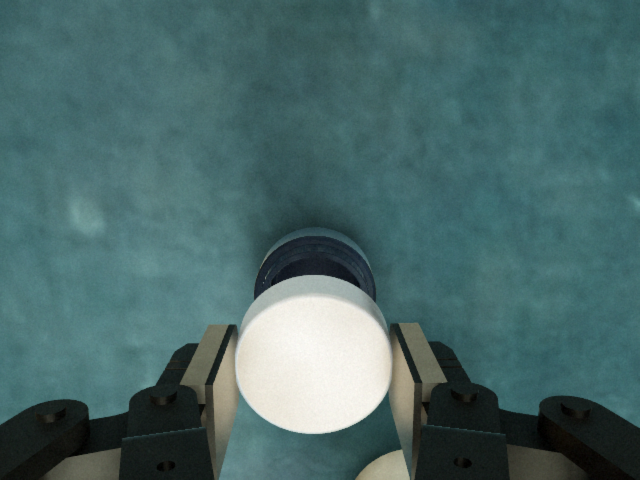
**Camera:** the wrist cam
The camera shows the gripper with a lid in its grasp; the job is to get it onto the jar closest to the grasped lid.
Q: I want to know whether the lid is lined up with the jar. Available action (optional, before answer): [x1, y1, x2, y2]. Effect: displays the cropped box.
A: [190, 150, 470, 430]
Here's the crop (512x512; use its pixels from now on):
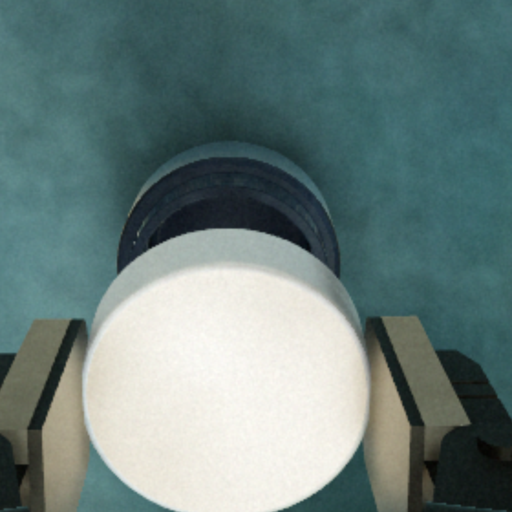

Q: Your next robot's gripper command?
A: Tilt the lid's rear end 9 degrees toward the viewer, pivoting on its leading end. Then guide it straight on.

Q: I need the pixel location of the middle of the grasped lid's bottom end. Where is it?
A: (226, 354)

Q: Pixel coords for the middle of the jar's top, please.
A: (227, 285)

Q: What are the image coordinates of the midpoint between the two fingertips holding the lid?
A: (227, 398)

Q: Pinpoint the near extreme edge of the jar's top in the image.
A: (232, 184)

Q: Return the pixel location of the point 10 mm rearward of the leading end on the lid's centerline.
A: (226, 390)

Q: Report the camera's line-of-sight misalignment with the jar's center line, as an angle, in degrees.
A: 17 degrees

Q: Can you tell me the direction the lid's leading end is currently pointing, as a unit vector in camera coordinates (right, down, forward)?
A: [-0.01, -0.33, 0.94]

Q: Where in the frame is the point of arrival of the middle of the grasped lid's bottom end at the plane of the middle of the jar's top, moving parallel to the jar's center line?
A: (229, 286)

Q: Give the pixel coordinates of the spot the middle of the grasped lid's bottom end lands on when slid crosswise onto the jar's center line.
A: (224, 352)
